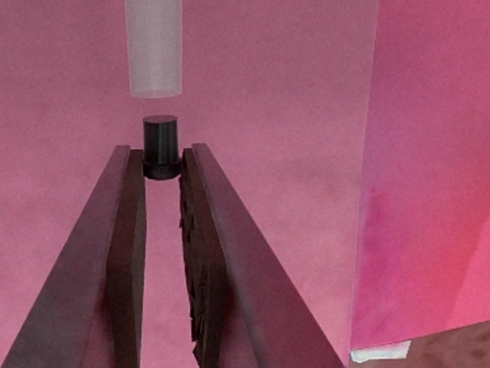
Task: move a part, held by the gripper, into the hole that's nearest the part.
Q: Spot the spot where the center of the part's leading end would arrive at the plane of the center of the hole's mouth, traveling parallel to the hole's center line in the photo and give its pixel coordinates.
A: [159, 92]

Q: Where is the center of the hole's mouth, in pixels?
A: [155, 93]

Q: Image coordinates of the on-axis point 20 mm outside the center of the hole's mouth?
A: [158, 190]

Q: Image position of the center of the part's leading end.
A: [160, 118]

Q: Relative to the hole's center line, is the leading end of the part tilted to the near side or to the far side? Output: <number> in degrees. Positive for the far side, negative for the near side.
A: 1

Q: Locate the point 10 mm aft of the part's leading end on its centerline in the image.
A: [161, 166]
